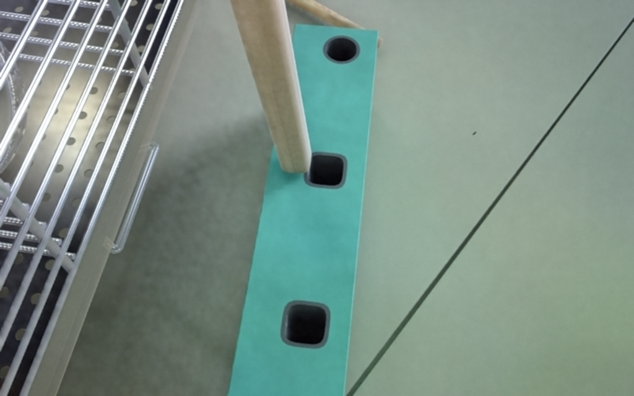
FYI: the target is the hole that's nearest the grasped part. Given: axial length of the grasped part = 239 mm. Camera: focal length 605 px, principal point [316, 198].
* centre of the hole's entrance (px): [325, 170]
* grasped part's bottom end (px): [296, 160]
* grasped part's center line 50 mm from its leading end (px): [275, 71]
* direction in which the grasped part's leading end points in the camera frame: [0.05, 0.32, 0.95]
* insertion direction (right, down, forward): [0.01, 0.47, 0.88]
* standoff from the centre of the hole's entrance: 2.0 mm
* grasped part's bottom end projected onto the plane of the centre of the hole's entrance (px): [296, 163]

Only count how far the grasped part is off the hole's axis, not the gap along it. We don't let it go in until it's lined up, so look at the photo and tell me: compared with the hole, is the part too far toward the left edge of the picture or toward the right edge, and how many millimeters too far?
Toward the left edge, 8.4 mm

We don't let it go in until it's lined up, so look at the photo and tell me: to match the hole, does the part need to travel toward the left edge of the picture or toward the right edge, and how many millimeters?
Toward the right edge, 8.4 mm

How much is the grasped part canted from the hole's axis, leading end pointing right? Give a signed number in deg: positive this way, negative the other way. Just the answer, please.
3

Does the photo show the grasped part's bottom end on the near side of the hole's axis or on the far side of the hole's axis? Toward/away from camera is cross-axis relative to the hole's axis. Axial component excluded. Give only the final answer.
far side

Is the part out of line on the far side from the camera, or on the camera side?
On the far side from the camera, 2.5 mm.

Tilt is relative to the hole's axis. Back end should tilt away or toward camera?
away

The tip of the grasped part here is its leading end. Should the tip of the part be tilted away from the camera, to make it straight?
No
